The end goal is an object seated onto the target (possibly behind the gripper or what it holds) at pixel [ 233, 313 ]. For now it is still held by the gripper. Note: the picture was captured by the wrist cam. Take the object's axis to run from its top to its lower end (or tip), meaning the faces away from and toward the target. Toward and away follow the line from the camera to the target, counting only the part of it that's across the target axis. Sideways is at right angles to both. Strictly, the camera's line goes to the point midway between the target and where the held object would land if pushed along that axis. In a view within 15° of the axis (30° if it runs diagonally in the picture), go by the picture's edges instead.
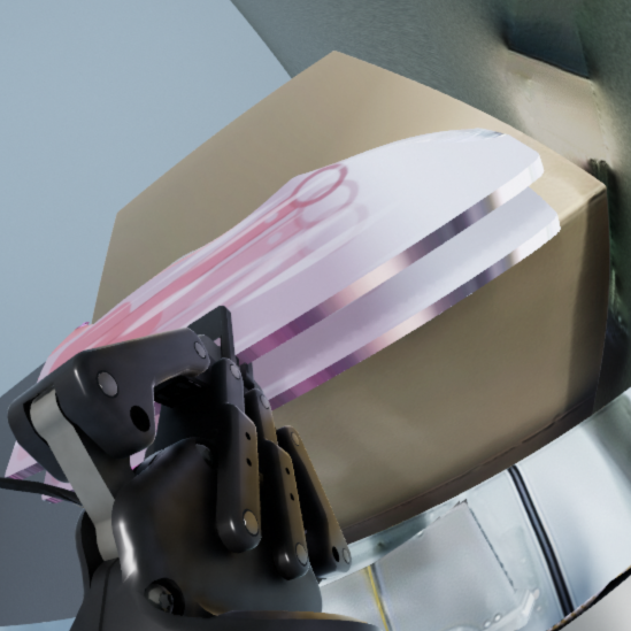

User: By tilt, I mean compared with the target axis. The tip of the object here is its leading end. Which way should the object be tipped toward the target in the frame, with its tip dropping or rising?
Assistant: rising

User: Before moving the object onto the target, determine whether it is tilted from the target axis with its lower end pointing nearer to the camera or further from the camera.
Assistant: nearer

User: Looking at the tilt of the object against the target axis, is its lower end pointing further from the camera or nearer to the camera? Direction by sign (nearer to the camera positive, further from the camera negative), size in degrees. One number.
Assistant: 4
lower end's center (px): [213, 295]
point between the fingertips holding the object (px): [215, 327]
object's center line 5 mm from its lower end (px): [206, 288]
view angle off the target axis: 56°

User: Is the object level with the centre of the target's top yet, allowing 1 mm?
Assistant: no
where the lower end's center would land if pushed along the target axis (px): [232, 314]
